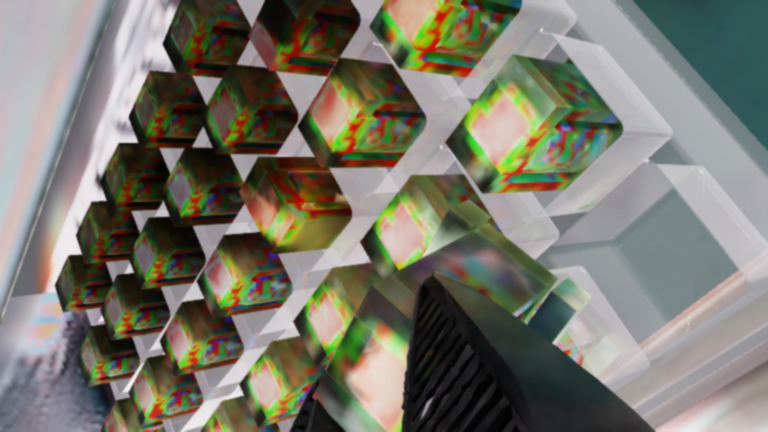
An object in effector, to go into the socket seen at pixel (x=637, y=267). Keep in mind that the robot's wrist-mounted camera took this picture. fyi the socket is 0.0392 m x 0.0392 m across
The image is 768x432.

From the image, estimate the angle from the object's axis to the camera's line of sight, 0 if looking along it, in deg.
34

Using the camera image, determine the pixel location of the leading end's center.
(504, 289)

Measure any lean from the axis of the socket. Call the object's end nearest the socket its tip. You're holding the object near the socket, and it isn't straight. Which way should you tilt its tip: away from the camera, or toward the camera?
toward

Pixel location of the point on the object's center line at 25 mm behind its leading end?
(451, 327)

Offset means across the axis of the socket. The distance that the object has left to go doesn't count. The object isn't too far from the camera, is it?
Yes, it is.

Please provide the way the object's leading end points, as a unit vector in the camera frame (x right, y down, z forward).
[0.58, -0.24, 0.77]

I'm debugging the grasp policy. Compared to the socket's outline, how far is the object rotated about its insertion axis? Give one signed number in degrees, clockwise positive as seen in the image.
-12°

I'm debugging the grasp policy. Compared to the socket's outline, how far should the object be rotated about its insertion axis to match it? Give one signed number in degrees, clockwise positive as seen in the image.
12°

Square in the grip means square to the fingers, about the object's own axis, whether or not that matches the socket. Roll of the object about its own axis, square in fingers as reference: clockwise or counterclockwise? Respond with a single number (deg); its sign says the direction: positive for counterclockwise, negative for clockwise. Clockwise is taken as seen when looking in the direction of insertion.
14

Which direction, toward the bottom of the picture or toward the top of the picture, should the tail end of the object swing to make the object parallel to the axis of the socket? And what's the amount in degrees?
13° up

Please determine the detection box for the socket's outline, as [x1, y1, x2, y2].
[541, 154, 756, 376]

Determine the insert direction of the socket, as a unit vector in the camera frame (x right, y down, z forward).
[0.73, -0.05, 0.69]
